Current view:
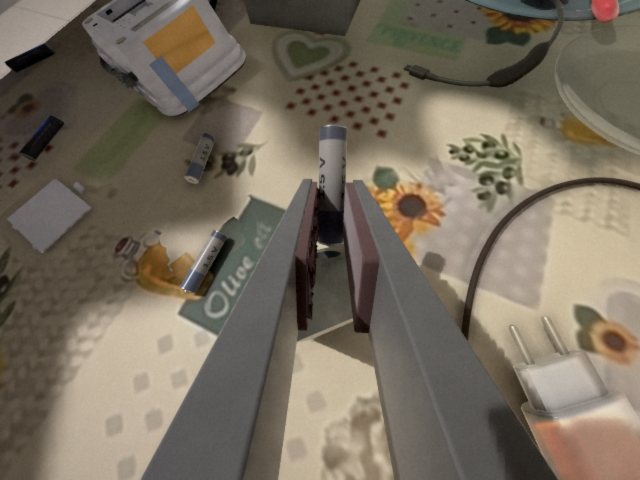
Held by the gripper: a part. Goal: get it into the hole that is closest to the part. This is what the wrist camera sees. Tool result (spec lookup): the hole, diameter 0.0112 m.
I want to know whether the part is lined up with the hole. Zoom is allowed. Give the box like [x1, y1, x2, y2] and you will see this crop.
[270, 140, 400, 270]
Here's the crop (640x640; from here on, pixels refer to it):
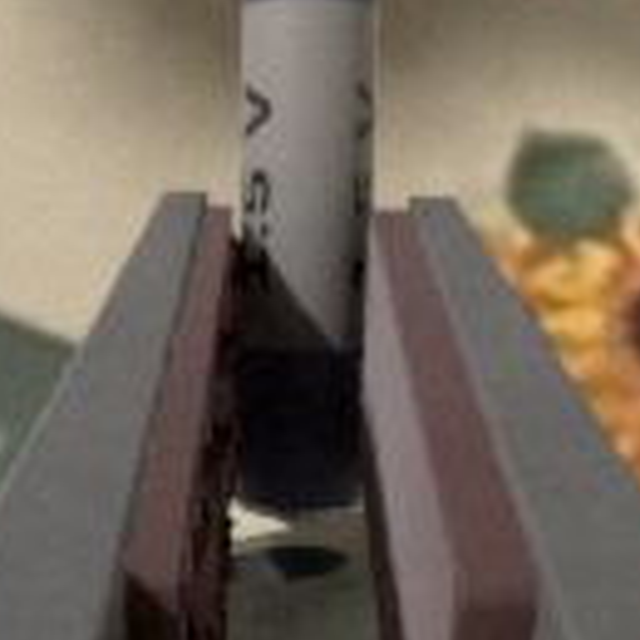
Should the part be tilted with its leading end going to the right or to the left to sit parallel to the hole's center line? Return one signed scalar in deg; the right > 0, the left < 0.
+5
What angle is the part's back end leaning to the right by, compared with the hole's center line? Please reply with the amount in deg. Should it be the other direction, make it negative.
+5
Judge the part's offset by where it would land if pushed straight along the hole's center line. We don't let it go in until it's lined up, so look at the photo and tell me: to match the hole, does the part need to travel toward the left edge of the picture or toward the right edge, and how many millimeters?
Toward the left edge, 2.0 mm
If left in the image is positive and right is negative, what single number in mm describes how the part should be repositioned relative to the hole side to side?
+2.0 mm
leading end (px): (299, 521)
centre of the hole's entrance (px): (277, 563)
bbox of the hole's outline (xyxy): [209, 545, 347, 582]
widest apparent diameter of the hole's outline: 138 px
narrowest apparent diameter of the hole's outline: 35 px
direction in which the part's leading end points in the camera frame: [-0.01, 0.98, 0.19]
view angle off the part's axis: 78°
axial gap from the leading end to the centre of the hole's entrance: 3.4 mm
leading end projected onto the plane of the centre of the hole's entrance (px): (302, 562)
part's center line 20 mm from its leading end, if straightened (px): (280, 270)
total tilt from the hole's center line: 5°
